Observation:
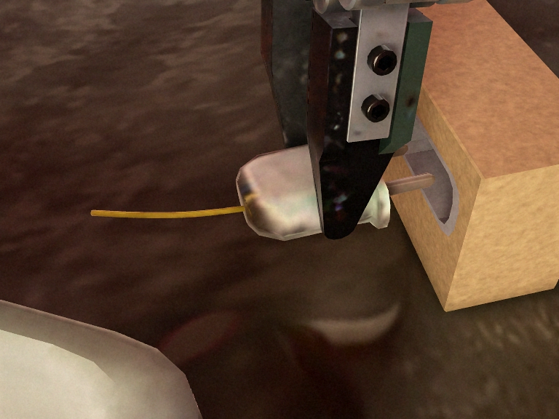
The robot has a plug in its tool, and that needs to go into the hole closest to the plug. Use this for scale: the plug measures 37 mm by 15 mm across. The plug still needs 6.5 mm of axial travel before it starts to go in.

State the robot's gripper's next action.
Swing the plug's rear end 3° to the far side, pivoting on its leading end. Twist it 11° clockwise, as seen from its rear end. Move the plug 14 mm to the far side. Then guide it straight in.
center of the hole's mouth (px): [424, 163]
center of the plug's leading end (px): [419, 162]
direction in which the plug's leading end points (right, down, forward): [0.96, -0.22, 0.14]
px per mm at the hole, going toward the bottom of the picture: 3.2
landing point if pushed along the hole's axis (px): [441, 158]
